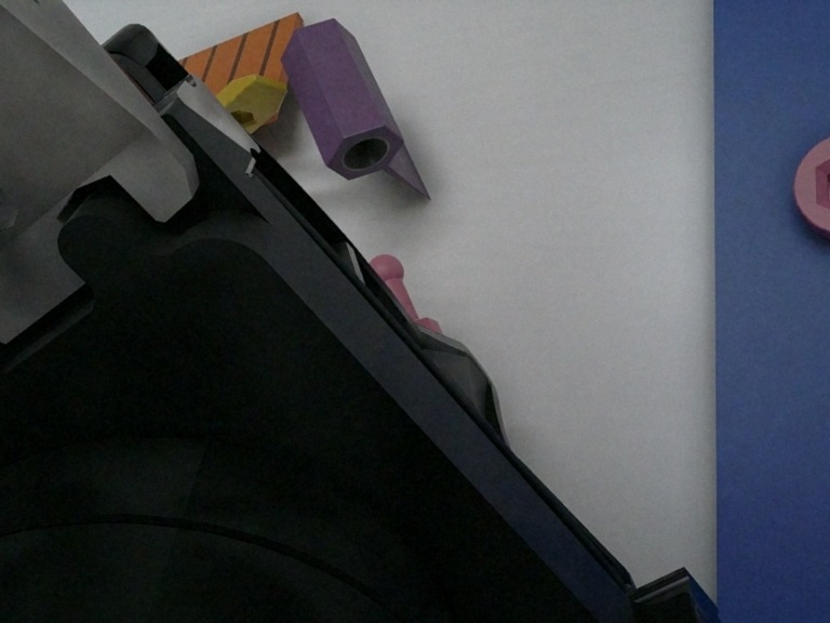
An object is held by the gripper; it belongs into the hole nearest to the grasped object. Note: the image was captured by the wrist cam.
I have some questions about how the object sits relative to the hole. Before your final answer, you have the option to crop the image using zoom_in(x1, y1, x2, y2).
zoom_in(180, 60, 410, 290)
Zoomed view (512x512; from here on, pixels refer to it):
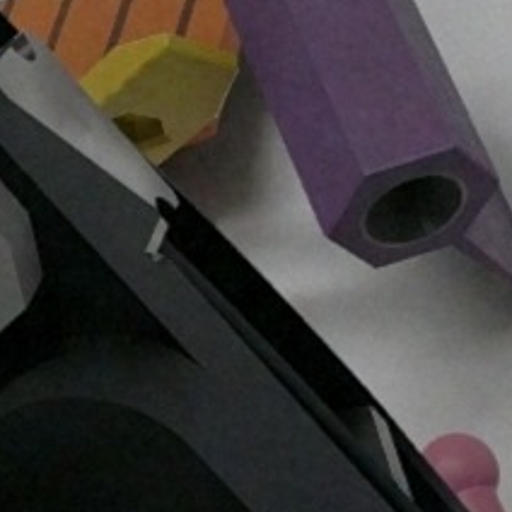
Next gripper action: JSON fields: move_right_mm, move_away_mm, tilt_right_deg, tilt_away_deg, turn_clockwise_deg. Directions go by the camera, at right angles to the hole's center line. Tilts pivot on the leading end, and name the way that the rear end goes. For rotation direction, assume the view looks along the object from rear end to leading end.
{"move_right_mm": 7.3, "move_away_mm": -5.2, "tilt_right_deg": 0, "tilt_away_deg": -1, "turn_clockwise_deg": 0}
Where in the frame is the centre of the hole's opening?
(414, 210)
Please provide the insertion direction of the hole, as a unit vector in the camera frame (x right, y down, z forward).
[-0.37, -0.84, 0.40]
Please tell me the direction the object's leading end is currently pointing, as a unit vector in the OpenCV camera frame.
[-0.37, -0.84, 0.39]
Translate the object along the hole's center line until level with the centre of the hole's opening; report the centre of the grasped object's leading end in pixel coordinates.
(364, 261)
